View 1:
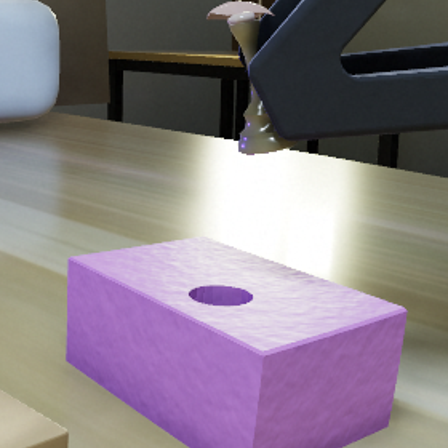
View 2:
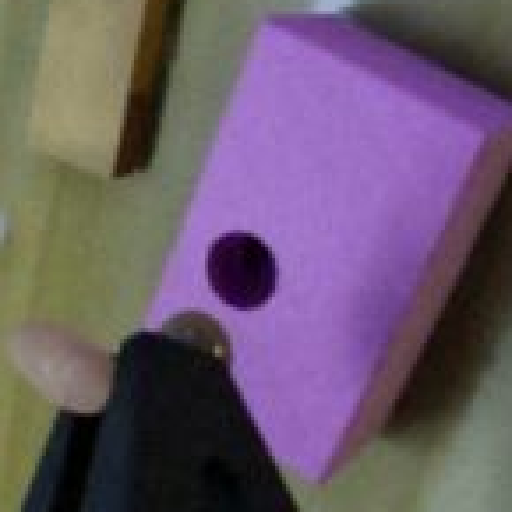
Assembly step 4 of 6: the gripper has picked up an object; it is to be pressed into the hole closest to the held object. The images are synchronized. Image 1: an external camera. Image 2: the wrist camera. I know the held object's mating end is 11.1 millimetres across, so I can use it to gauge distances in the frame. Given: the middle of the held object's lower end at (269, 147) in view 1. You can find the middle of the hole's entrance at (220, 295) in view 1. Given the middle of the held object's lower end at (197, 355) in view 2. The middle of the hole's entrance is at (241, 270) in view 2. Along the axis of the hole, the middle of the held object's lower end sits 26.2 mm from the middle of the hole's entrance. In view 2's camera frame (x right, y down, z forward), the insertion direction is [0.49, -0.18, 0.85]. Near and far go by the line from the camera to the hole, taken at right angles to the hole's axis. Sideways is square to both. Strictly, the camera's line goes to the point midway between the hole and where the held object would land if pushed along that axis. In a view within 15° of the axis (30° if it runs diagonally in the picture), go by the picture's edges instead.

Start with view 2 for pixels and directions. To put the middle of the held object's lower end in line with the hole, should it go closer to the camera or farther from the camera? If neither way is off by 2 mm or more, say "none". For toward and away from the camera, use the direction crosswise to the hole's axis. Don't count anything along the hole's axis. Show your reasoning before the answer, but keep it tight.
View 2: leading end at (197, 355), hole at (241, 270)
View 1: leading end at (269, 147), hole at (220, 295)
Let g be the gap along the axis, d the offset away from view 2's camera, and s the offset downward in view 2
s ≈ 7.7 mm
In view 2 it looks 9.2 mm out along the axis: 0.52 g + 0.85 d - 0.04 s = 9.2
In view 1 it looks 26.6 mm out along the axis: 0.95 g - 0.32 d + 0.03 s = 26.6
Solving: g = 26.1 mm, d = -4.8 mm
=> Farther

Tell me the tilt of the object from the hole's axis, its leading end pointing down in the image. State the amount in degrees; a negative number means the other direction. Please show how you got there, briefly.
Leading end at (197, 355)
20 mm back along its center line: (88, 365)
If it were straight, that would be at (106, 403)
The difference has a component of 41.3 px up in the image
At about 9.02 px/mm, that's 41.3 / 9.02 = 4.6 mm
Its back end leans asin(4.6 / 20) = 13° that way, so its leading end points down in the image
=> 13
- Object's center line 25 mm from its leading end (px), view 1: (241, 9)
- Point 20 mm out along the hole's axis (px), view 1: (227, 185)
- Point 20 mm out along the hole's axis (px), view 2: (168, 302)
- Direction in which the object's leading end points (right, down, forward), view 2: [0.59, 0.03, 0.81]
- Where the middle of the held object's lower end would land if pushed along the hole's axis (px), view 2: (289, 306)
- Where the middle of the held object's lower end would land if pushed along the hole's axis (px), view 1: (260, 288)
